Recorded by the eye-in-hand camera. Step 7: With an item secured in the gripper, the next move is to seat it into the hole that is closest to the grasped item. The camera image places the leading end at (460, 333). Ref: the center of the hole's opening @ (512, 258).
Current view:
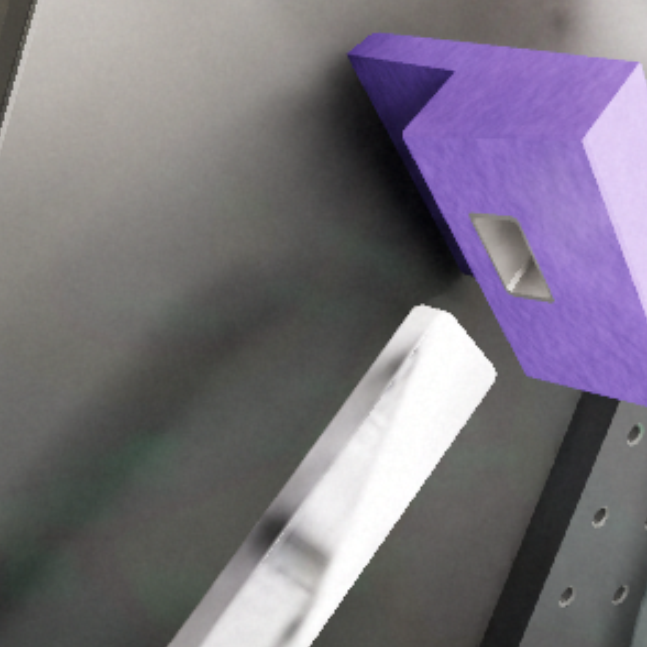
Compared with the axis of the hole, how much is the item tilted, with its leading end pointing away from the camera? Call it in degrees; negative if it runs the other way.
-12
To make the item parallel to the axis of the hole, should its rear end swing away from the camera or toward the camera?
Toward
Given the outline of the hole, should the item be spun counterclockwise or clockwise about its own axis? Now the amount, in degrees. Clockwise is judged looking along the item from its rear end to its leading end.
Clockwise, 8°
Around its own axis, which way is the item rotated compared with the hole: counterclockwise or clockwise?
Counterclockwise
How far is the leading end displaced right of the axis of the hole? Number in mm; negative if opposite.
0.5
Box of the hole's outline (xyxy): [471, 216, 551, 299]
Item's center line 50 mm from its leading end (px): (264, 606)
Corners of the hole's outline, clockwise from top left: (471, 216), (516, 221), (551, 299), (508, 291)
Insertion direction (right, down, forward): [0.57, -0.72, 0.39]
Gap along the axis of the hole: 16.4 mm
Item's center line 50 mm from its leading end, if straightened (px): (261, 605)
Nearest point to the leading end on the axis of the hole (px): (458, 331)
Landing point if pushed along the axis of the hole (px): (514, 260)
